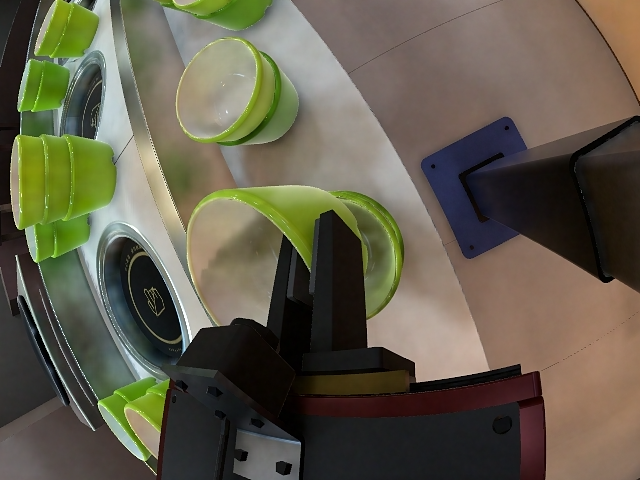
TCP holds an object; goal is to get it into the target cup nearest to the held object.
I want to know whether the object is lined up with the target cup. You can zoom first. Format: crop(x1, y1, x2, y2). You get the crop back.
crop(160, 40, 500, 380)
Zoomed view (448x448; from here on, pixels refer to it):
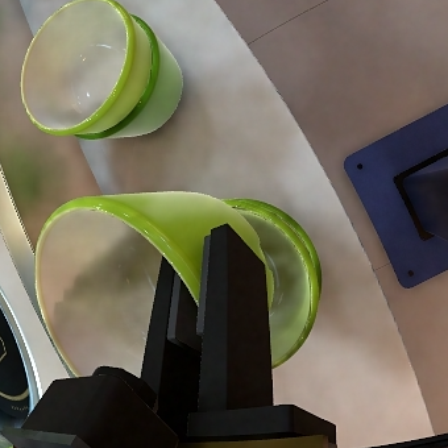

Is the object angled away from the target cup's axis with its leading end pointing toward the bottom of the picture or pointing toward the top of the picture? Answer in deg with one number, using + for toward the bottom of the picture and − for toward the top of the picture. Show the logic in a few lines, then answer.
Leading end at [197, 273]
50 mm back along its center line: [138, 312]
If it were straight, that would be at [153, 297]
The difference has a component of 18.0 px toward the bottom of the picture
At about 2.16 px/mm, that's 18.0 / 2.16 = 8.3 mm
Its tail end leans asin(8.3 / 50) = 10° that way, so its leading end points toward the top of the picture
Final answer: -10

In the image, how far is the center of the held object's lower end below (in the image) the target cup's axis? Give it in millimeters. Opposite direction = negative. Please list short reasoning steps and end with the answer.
Leading end at [197, 273], target cup at [222, 295]
Gap along the axis ≈ 13.7 mm
Pushed straight in, it lands at [206, 268]
Its miss has a component of 25.6 px toward the top of the picture
Scale that way ≈ 1.65 px/mm
Offset = 25.6 / 1.65 = 15.5 mm
Final answer: -15.5

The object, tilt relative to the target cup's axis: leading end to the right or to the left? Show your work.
Leading end at [197, 273]
50 mm back along its center line: [138, 312]
If it were straight, that would be at [153, 297]
The difference has a component of 18.2 px to the left
At about 1.97 px/mm, that's 18.2 / 1.97 = 9.2 mm
Its tail end leans asin(9.2 / 50) = 11° that way, so its leading end points to the right
Final answer: Right

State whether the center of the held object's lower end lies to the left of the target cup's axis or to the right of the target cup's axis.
Left

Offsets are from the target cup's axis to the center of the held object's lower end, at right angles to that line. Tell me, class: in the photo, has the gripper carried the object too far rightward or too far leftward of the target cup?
It has carried it too far leftward.

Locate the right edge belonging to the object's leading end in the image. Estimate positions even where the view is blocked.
[274, 286]

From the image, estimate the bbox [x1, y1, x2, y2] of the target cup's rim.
[146, 207, 310, 373]

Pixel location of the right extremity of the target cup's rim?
[310, 303]

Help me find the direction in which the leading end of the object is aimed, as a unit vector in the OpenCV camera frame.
[0.51, -0.33, 0.79]

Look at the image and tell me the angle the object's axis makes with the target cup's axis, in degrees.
14 degrees
